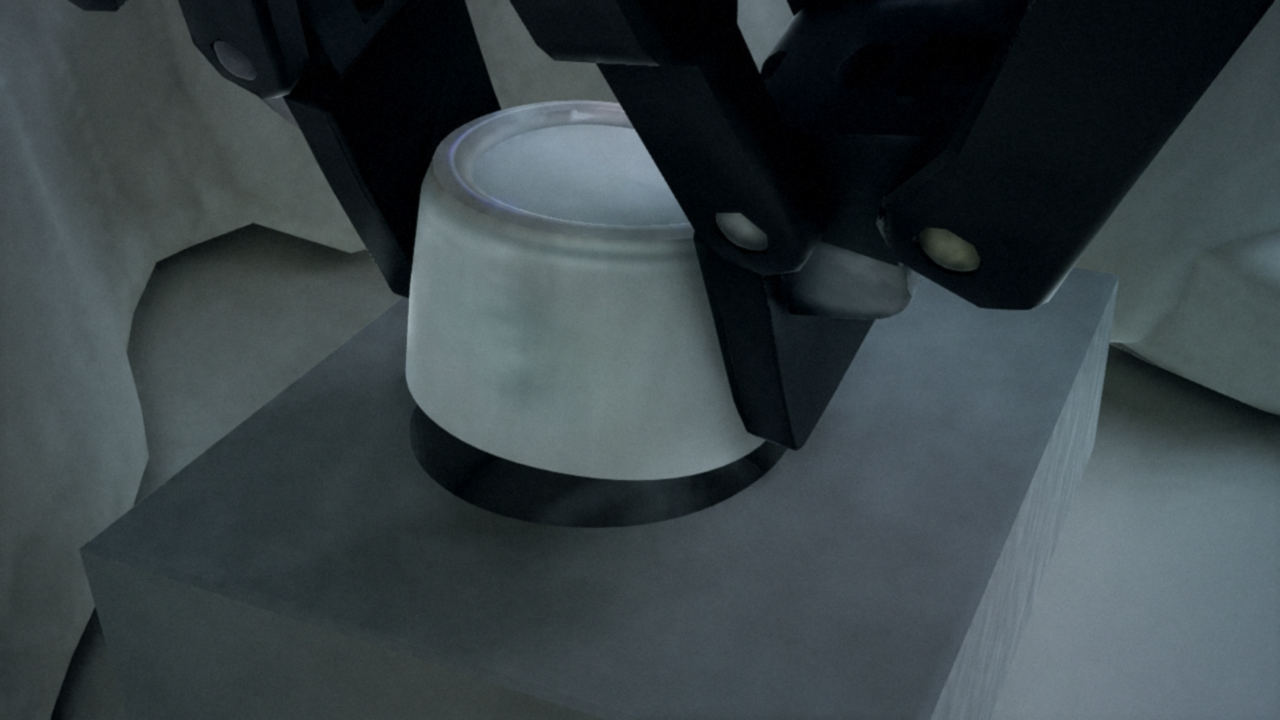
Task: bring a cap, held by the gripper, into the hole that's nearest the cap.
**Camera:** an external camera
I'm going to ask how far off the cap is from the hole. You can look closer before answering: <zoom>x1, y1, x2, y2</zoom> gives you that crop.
<zoom>320, 0, 1030, 710</zoom>
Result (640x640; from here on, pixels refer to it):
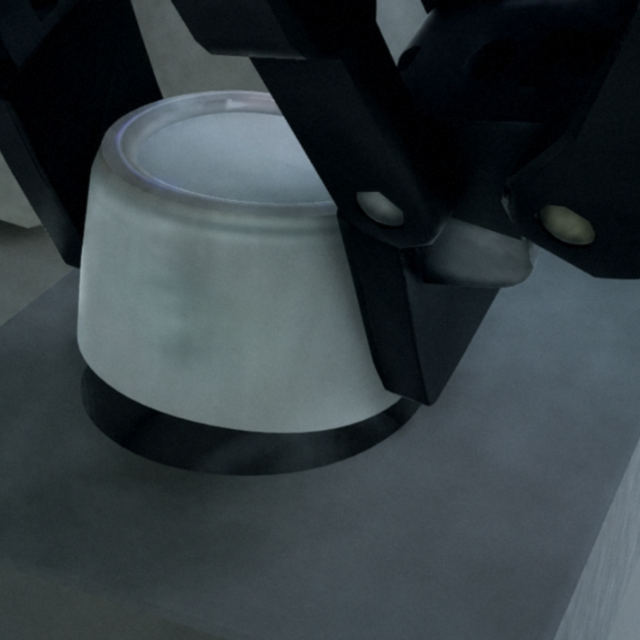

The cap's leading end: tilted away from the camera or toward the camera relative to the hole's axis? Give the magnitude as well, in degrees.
Toward, 1°

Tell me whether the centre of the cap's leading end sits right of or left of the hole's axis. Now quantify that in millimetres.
Left, 0.4 mm

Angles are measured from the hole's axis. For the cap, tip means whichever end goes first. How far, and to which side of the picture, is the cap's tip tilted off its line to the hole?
8° to the left

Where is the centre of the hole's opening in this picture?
(255, 371)

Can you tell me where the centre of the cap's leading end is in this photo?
(250, 340)

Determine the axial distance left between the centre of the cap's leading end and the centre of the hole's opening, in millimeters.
4.4 mm

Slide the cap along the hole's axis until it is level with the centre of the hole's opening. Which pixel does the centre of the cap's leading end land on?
(252, 368)
